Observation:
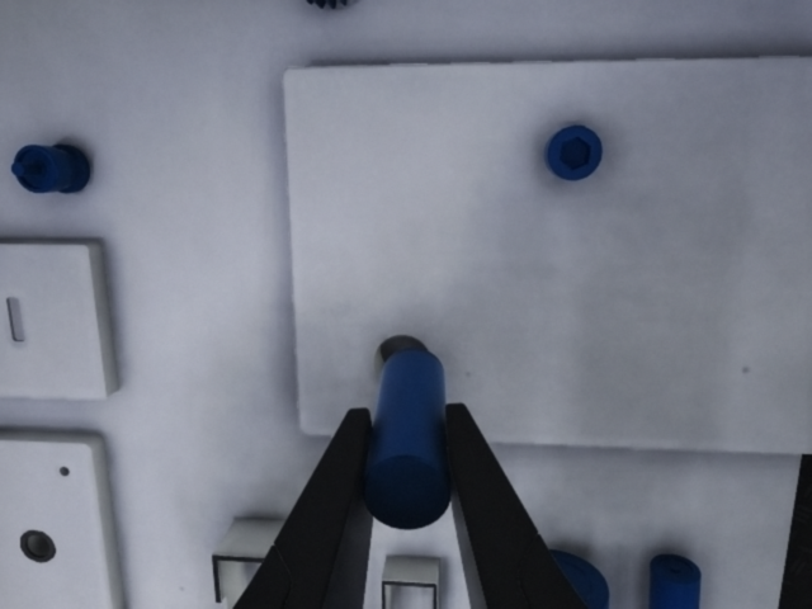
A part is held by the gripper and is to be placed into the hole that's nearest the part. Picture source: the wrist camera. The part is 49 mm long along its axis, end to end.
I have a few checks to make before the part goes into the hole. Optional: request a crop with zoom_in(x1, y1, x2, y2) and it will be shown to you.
zoom_in(200, 220, 510, 530)
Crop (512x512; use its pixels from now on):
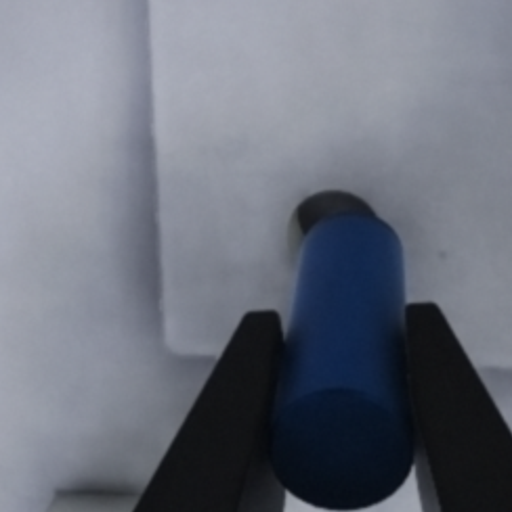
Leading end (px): [352, 256]
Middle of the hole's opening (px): [334, 236]
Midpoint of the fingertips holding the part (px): [333, 331]
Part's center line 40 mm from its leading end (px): [343, 406]
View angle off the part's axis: 25.8 degrees
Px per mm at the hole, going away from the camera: 5.4
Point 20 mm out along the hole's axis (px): [321, 277]
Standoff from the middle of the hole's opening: 20.8 mm
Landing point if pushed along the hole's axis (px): [362, 216]
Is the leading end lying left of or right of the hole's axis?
Right
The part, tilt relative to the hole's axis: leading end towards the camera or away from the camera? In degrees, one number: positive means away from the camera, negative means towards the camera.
-5.0
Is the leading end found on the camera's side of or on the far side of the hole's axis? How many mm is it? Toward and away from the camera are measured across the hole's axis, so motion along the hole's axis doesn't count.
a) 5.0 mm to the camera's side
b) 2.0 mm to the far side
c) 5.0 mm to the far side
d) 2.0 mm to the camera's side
a
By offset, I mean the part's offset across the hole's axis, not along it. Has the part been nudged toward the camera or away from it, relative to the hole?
Toward it
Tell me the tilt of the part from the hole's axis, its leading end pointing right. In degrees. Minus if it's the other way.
-5.0
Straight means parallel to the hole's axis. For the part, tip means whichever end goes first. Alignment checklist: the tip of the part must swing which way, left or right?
right
